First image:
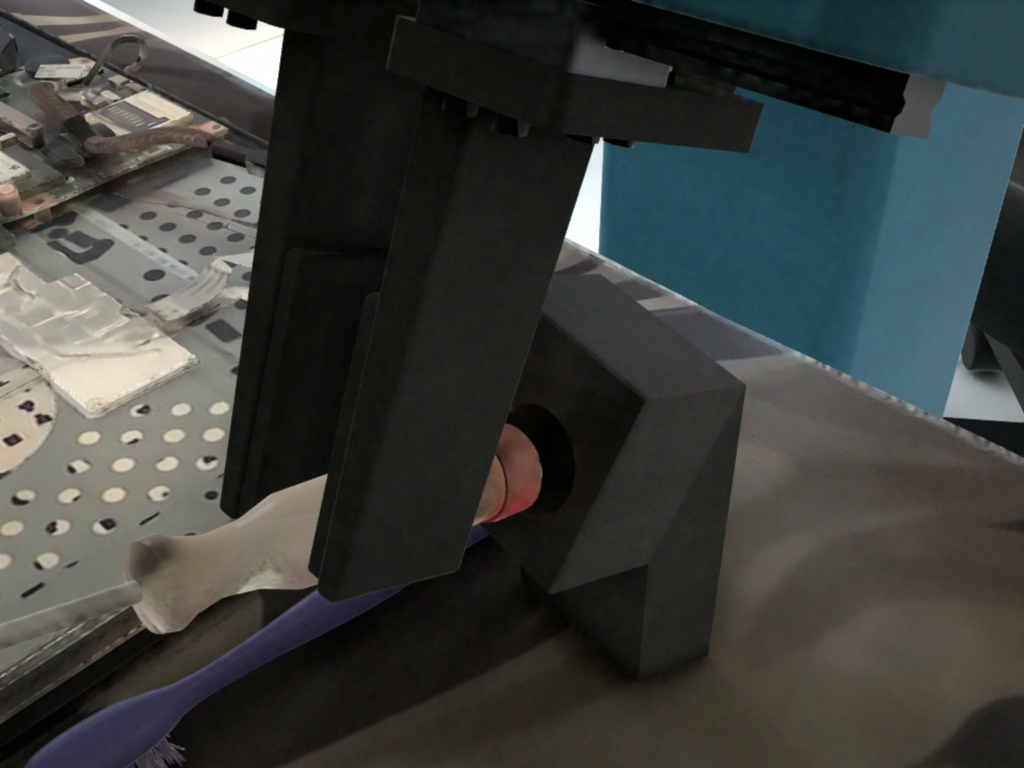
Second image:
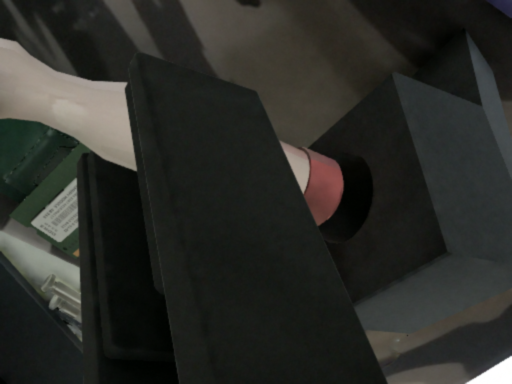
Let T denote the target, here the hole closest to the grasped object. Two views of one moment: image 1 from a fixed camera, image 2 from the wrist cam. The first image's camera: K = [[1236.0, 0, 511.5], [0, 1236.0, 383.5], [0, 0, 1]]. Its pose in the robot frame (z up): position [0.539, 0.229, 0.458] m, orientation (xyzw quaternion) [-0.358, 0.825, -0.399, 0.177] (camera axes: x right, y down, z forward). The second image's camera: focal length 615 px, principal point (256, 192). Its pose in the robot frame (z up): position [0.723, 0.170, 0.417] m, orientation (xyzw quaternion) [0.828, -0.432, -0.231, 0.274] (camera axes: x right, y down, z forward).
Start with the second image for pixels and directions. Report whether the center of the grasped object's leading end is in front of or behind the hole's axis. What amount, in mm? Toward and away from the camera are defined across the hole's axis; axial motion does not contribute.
behind, 0.2 mm
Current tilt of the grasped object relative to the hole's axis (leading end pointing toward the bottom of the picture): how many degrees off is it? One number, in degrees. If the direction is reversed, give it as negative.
6
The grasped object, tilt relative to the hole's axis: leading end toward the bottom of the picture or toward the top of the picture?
down
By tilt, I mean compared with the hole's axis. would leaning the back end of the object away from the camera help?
no
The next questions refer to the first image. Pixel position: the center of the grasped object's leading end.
(515, 464)
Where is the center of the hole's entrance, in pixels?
(529, 460)
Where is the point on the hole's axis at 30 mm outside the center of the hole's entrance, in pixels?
(397, 486)
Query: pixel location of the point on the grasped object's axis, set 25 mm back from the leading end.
(399, 503)
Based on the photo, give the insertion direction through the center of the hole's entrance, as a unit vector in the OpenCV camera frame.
[0.68, -0.08, 0.73]
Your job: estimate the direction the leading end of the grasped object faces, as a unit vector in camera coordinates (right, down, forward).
[0.71, -0.19, 0.68]
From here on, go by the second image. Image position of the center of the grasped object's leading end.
(325, 194)
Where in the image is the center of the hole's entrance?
(340, 197)
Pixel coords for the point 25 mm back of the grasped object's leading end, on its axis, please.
(219, 157)
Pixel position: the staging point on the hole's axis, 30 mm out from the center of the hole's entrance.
(216, 168)
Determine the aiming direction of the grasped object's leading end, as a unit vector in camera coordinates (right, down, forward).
[0.85, 0.28, 0.45]
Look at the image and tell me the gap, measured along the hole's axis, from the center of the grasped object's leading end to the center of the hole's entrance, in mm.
3.8 mm
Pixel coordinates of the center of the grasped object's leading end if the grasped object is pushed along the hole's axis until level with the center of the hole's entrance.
(339, 197)
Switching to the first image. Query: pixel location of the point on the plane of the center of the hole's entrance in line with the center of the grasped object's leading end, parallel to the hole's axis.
(531, 461)
